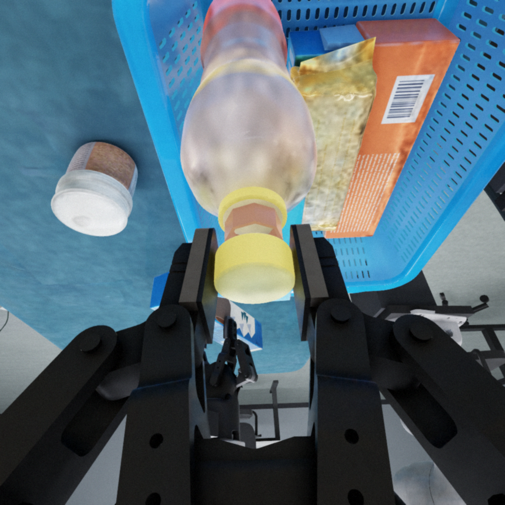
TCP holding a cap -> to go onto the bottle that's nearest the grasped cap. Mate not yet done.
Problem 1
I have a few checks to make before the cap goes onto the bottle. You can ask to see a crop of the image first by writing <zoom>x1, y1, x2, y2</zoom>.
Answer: <zoom>200, 170, 320, 290</zoom>
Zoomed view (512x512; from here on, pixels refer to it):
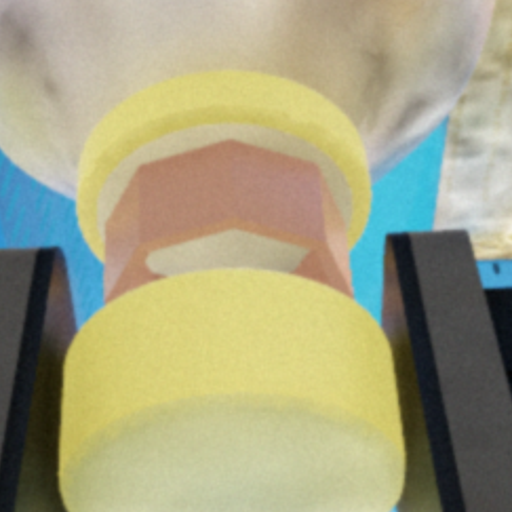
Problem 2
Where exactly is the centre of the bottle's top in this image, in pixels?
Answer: [229, 301]
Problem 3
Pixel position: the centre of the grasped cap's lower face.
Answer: [227, 365]
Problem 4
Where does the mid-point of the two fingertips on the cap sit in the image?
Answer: [229, 364]
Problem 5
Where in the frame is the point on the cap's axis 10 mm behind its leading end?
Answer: [232, 460]
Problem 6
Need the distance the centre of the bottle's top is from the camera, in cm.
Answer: 12.8 cm
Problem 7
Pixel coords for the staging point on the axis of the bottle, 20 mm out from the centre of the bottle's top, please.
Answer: [238, 481]
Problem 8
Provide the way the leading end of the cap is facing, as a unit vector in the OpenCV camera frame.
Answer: [-0.04, -0.81, 0.59]
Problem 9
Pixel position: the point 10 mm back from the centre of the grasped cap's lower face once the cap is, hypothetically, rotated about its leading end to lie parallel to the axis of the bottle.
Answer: [232, 460]
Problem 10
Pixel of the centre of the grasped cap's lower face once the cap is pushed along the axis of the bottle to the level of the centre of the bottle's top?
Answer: [223, 278]
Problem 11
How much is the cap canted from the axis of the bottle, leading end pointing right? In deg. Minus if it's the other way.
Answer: 0.2
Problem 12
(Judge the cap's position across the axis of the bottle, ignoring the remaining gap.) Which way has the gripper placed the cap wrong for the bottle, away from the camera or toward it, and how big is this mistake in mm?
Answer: Toward the camera, 3.6 mm.
